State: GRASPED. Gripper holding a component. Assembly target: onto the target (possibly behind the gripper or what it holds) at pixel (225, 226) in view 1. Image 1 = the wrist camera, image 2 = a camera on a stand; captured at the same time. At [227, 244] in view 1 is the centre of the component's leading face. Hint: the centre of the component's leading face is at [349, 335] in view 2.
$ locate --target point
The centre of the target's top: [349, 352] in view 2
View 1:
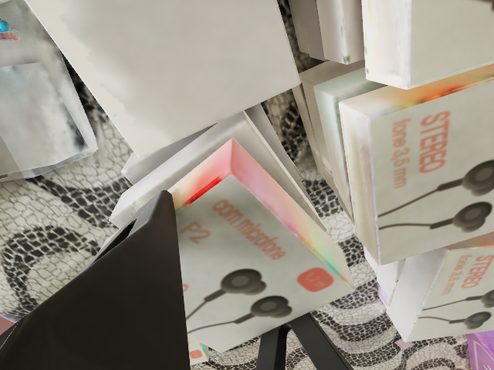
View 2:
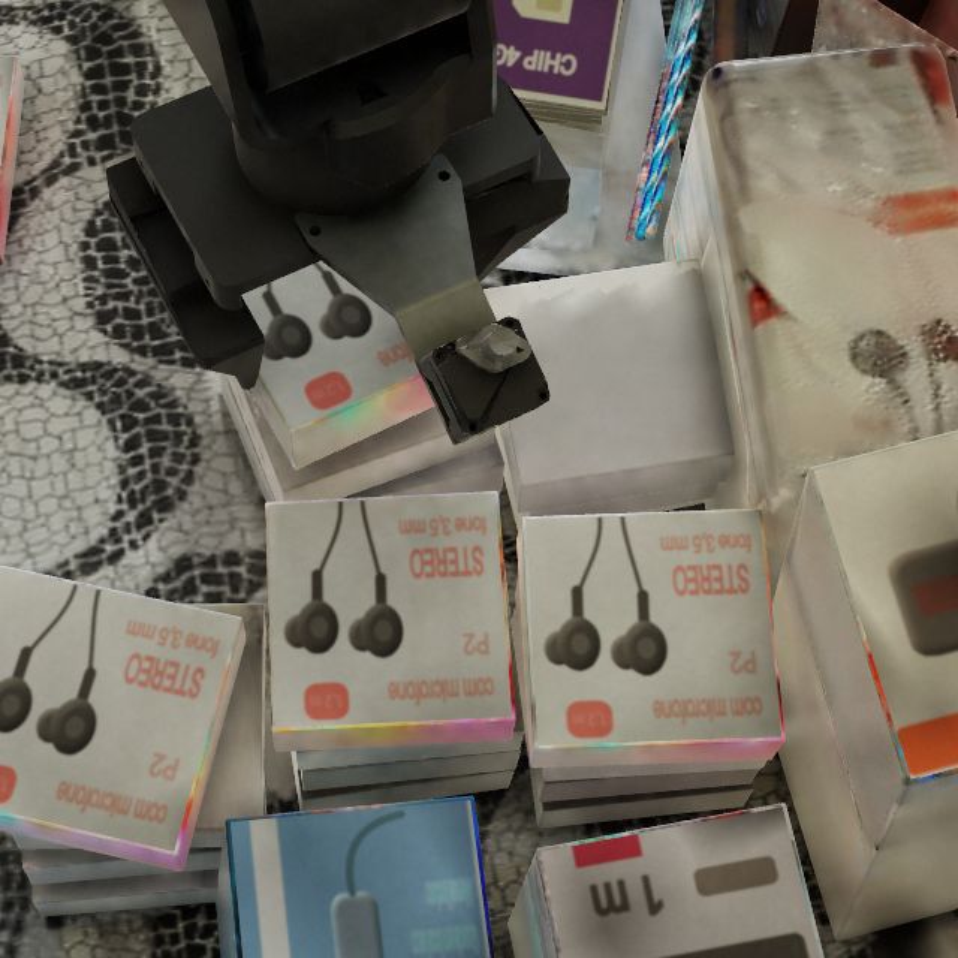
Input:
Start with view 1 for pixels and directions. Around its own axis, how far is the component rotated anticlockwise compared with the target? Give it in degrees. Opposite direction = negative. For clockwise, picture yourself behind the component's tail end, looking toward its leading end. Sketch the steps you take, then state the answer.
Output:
Across its leading end, its midline runs from [171, 279] to [295, 200]
Matched to the target, that would run from [166, 275] to [300, 206]
So it's rolled about 6° anticlockwise
So: 6

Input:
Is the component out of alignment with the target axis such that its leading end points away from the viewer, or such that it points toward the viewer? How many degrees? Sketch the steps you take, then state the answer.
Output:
If it were straight, the component would be seen about 42° from end-on
It's seen about 46° from end-on
Its tail end leans 46 - 42 = 4° away from the viewer, so its leading end points toward the viewer
So: Toward, 4 deg

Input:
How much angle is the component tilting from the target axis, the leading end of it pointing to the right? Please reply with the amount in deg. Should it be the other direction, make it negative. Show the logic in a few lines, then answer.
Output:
Leading end at [227, 244]
20 mm back along its center line: [225, 282]
If it were straight, that would be at [230, 279]
The difference has a component of 5.6 px to the left
At about 2.6 px/mm, that's 5.6 / 2.6 = 2.2 mm
Its tail end leans asin(2.2 / 20) = 6° that way, so its leading end points to the right
So: 6
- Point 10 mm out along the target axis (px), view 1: [226, 240]
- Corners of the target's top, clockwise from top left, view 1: [108, 221], [245, 120], [326, 231], [211, 299]
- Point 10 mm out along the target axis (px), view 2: [349, 339]
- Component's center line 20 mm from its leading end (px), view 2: [345, 301]
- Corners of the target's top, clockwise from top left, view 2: [203, 290], [410, 220], [497, 415], [284, 490]
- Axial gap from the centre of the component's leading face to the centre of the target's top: 12.7 mm
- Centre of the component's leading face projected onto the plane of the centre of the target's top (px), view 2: [348, 352]
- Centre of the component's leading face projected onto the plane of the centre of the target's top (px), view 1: [225, 226]

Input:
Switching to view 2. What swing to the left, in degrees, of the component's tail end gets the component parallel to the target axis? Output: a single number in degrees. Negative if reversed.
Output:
-3

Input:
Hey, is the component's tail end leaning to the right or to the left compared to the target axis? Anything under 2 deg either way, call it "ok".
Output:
Left
